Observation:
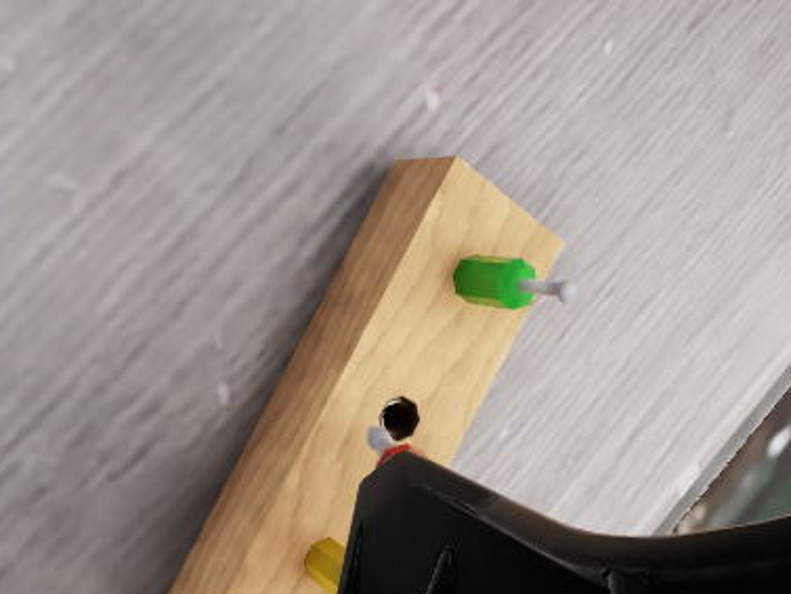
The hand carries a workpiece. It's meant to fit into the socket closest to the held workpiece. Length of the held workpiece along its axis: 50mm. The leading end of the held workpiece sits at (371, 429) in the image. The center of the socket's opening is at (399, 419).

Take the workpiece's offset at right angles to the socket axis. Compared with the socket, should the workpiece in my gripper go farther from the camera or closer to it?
It should go farther from the camera.

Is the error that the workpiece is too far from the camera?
No

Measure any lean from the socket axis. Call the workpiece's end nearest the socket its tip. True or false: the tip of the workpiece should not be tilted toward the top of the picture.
True

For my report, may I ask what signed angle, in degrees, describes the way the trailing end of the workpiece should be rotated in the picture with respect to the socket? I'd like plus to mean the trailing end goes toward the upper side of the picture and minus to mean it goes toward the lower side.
+14.1°

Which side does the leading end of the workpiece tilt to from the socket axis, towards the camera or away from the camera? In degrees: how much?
away, 3.2°
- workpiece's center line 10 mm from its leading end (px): (387, 451)
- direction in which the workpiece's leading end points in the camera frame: [-0.36, -0.44, 0.82]
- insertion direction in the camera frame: [-0.51, -0.24, 0.83]
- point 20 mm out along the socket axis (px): (450, 438)
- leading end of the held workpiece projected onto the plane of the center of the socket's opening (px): (352, 421)
